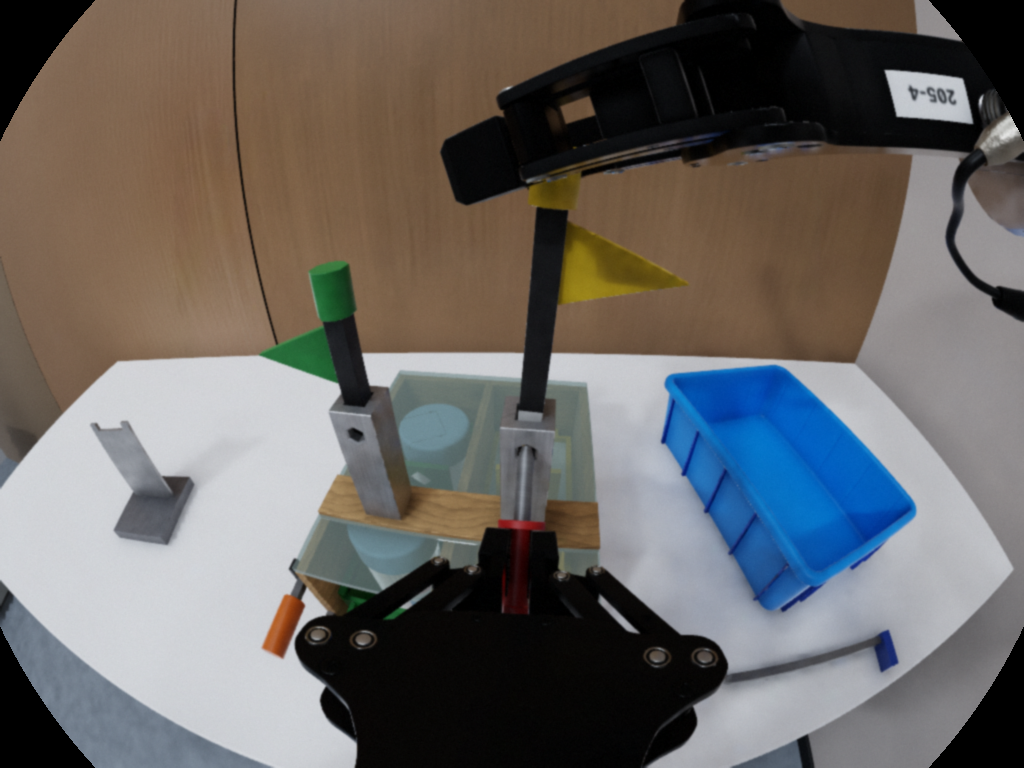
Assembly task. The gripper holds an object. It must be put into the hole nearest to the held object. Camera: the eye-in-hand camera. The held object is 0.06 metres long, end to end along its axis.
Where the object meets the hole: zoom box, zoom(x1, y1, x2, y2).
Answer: zoom(460, 420, 590, 550)
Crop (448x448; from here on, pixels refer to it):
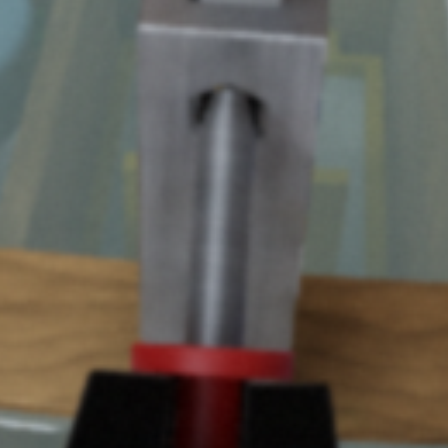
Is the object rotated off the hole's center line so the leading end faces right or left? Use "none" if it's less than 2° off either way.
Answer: Left
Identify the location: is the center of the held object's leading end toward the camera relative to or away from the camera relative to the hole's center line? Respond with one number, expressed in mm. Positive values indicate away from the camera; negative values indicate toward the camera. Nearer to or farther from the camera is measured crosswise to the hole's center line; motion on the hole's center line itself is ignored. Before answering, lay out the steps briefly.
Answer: Leading end at (229, 89), hole at (227, 115)
Gap along the axis ≈ 2.8 mm
Pushed straight in, it lands at (231, 71)
Its miss has a component of 44.0 px toward the camera
Scale that way ≈ 6.68 px/mm
Offset = 44.0 / 6.68 = 6.6 mm
Answer: -6.6
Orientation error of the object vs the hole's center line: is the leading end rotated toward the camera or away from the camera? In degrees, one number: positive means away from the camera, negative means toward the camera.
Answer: -35
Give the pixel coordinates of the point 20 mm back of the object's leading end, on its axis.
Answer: (218, 280)
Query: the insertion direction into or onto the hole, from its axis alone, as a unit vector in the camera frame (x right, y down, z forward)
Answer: [0.10, -0.56, 0.82]
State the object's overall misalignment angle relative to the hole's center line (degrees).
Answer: 35
